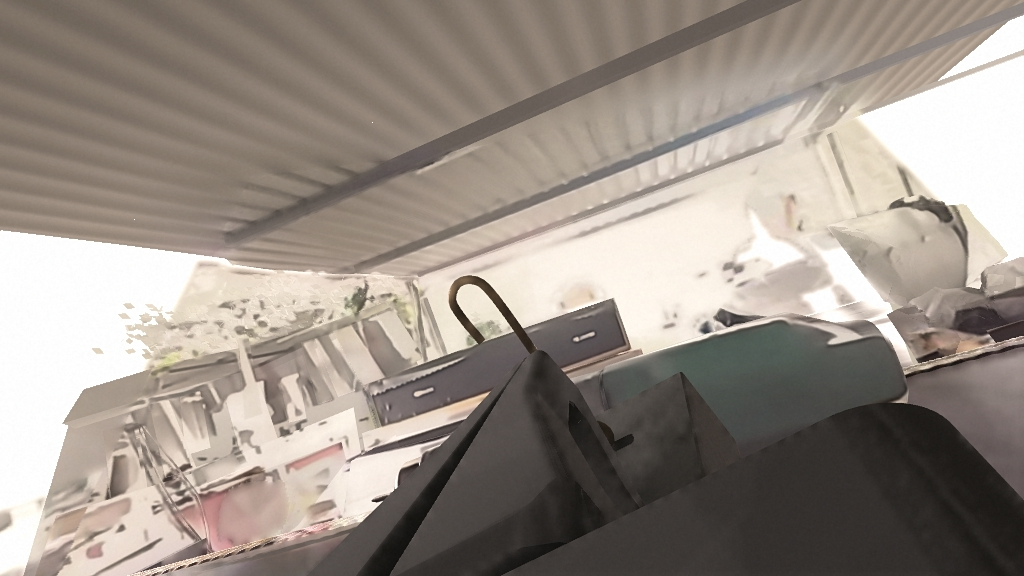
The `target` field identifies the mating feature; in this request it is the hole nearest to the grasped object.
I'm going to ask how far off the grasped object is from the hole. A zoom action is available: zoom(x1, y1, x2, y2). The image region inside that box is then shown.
zoom(560, 410, 660, 510)
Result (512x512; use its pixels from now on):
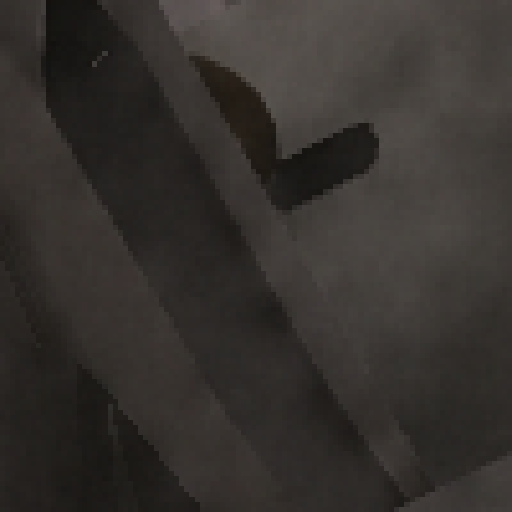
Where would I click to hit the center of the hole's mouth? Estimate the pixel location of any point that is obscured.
(283, 185)
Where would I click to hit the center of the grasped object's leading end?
(241, 211)
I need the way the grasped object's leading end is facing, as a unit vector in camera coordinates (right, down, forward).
[0.61, 0.79, 0.08]
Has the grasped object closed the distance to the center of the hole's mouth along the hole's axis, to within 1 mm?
yes
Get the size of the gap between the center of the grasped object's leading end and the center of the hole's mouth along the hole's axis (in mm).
0 mm
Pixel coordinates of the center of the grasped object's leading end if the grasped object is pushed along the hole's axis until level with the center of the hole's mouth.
(247, 217)
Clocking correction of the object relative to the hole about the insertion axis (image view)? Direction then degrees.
CCW 7 deg
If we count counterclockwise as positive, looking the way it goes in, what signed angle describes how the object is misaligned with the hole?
-7°
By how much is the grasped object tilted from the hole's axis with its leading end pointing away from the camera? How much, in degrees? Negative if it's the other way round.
-11
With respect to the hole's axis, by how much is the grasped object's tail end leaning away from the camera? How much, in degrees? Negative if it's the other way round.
11
